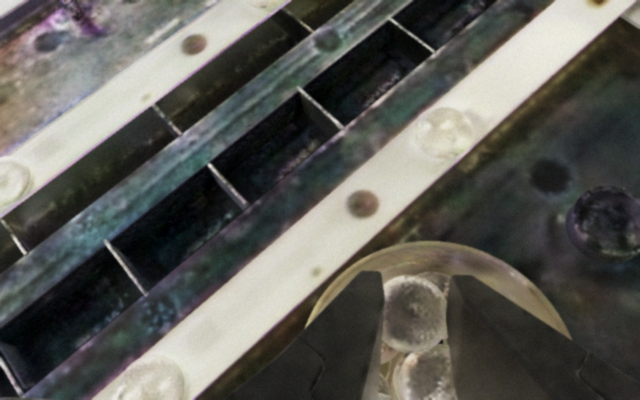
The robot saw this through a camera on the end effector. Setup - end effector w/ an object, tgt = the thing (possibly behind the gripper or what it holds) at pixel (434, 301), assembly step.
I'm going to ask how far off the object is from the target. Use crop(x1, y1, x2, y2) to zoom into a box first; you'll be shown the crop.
crop(330, 230, 500, 400)
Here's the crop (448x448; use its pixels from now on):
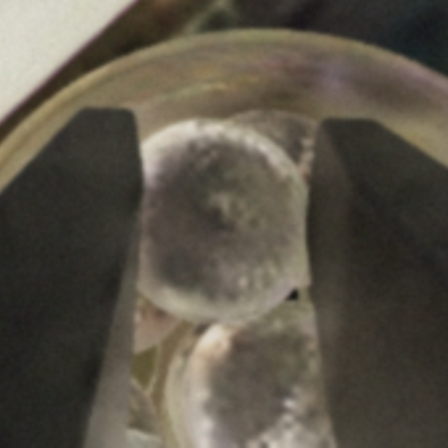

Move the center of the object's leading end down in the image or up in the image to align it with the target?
up

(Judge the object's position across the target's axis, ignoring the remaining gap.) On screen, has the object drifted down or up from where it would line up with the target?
Down

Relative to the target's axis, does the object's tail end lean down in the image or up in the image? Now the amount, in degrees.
down, 4°

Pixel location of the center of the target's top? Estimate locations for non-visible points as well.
[274, 188]

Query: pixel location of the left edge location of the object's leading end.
[108, 222]

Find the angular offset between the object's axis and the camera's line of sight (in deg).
12°

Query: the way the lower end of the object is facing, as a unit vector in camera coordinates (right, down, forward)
[0.02, 0.36, 0.93]

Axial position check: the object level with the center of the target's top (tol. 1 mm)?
no

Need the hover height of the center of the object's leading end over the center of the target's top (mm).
8.5 mm

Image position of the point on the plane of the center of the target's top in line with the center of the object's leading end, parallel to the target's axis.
[204, 244]

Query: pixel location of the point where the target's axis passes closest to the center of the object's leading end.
[285, 161]
